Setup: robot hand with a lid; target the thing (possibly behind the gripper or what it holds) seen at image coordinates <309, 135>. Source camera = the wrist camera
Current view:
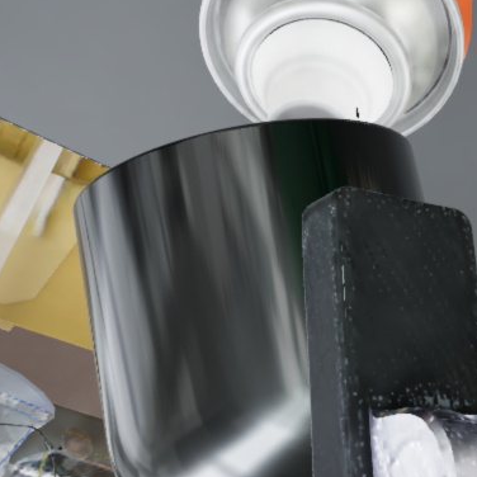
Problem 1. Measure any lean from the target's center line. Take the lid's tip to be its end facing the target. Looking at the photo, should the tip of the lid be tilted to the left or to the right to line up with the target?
To the right.
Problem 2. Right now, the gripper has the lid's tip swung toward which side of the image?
Left
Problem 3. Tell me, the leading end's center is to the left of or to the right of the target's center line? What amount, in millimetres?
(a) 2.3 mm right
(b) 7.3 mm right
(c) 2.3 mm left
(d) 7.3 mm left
d
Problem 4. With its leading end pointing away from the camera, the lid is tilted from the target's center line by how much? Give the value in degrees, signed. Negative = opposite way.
-24
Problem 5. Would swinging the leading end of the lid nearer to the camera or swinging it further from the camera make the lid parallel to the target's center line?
further
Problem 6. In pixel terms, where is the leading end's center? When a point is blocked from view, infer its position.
(248, 190)
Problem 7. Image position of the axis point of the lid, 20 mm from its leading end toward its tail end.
(272, 315)
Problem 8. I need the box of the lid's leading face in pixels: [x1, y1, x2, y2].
[73, 117, 413, 243]
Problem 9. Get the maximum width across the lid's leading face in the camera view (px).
345
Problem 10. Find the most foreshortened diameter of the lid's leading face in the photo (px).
110
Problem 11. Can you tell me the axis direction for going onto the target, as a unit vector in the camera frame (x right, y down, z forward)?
[0.14, -0.74, 0.66]
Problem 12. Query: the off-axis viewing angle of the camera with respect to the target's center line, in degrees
42
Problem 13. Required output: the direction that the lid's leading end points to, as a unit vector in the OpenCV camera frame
[-0.21, -0.95, 0.24]
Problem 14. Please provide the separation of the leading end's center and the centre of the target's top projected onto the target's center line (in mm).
15.1
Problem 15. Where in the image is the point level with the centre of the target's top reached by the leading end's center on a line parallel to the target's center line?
(266, 128)
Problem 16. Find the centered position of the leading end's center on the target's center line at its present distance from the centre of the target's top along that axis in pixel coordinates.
(294, 198)
